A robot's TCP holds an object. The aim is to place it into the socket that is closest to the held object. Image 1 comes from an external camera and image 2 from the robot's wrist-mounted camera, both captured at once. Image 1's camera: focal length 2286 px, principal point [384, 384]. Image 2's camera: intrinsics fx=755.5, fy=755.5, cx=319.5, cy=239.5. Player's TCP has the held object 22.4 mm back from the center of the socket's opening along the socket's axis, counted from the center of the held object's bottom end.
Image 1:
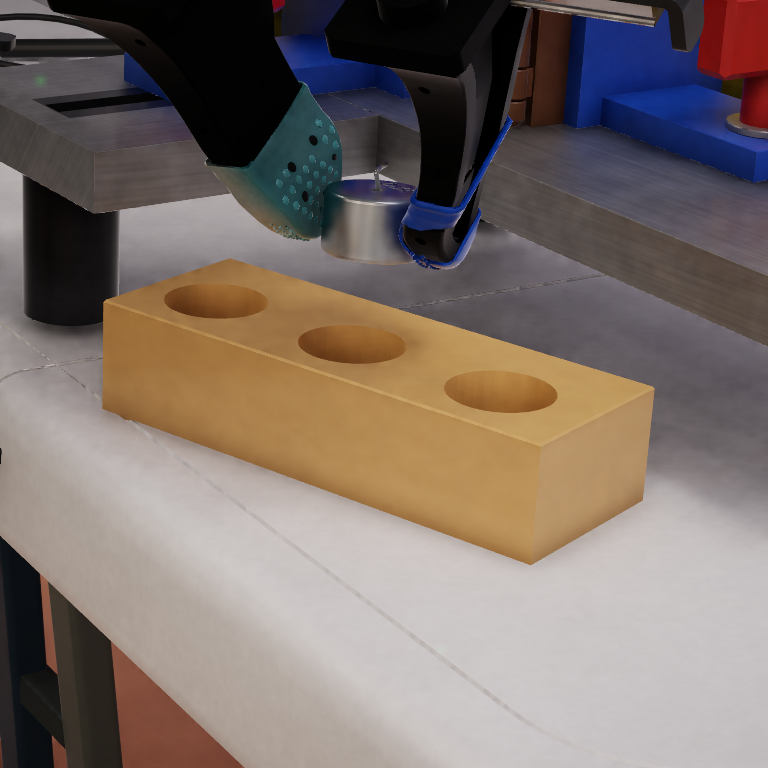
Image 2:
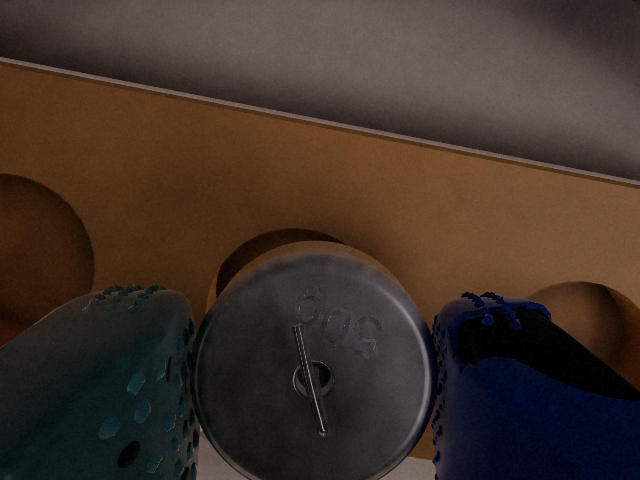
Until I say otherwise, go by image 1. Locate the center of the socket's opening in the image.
[352, 344]
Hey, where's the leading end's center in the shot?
[373, 252]
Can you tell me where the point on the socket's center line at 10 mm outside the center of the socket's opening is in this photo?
[354, 303]
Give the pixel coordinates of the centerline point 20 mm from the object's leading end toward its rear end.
[379, 167]
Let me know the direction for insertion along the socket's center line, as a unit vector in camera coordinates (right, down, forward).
[-0.05, 0.93, 0.36]
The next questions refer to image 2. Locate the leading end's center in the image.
[314, 344]
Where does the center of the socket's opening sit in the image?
[294, 314]
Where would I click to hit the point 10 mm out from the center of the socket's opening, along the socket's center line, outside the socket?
[293, 335]
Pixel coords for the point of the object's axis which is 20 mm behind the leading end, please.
[313, 396]
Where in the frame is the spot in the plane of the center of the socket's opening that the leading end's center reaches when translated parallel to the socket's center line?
[312, 295]
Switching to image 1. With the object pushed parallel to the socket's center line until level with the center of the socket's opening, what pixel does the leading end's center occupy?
[368, 342]
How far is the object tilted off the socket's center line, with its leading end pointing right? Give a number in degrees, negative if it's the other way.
-1
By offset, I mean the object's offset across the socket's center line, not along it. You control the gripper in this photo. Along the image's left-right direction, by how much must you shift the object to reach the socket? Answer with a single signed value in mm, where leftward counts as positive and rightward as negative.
+3.7 mm
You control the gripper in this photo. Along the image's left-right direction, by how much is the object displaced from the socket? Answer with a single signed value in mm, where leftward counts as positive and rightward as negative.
-3.7 mm
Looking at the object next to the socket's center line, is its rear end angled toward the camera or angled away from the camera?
Away
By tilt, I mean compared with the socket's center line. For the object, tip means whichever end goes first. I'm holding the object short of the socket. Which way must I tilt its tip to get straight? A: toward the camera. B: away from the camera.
B
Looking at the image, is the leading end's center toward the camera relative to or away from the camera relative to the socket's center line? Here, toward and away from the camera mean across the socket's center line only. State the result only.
Away
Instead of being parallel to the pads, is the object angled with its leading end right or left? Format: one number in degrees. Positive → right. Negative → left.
0
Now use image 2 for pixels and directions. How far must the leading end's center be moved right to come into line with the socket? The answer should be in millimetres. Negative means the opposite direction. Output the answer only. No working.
-2.7
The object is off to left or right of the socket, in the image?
Right
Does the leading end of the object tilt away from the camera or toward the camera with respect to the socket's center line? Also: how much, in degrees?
Away, 5°
